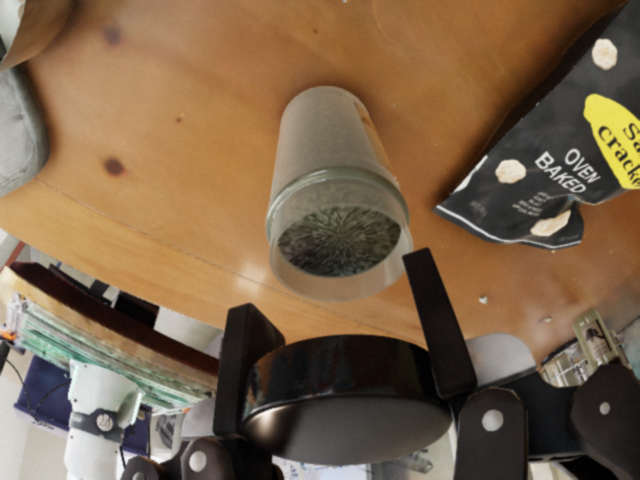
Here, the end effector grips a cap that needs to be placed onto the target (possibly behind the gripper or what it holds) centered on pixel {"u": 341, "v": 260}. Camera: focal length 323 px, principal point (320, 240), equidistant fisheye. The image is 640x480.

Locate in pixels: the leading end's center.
(345, 391)
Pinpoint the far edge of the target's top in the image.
(345, 302)
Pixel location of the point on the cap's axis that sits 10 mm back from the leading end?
(346, 431)
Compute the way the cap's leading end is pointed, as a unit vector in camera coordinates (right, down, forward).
[0.02, -0.58, 0.82]
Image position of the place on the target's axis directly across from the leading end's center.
(355, 380)
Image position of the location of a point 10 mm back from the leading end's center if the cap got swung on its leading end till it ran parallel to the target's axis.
(349, 432)
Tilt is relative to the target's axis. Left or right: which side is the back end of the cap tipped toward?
Left
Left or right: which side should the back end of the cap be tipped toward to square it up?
Right
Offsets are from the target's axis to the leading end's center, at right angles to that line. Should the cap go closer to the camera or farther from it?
Closer
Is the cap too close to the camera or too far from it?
Too far
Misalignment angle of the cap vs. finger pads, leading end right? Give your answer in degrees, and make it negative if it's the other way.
1
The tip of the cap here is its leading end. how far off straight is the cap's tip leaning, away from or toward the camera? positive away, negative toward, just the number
+9°
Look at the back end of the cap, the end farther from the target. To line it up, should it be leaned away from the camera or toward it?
Away
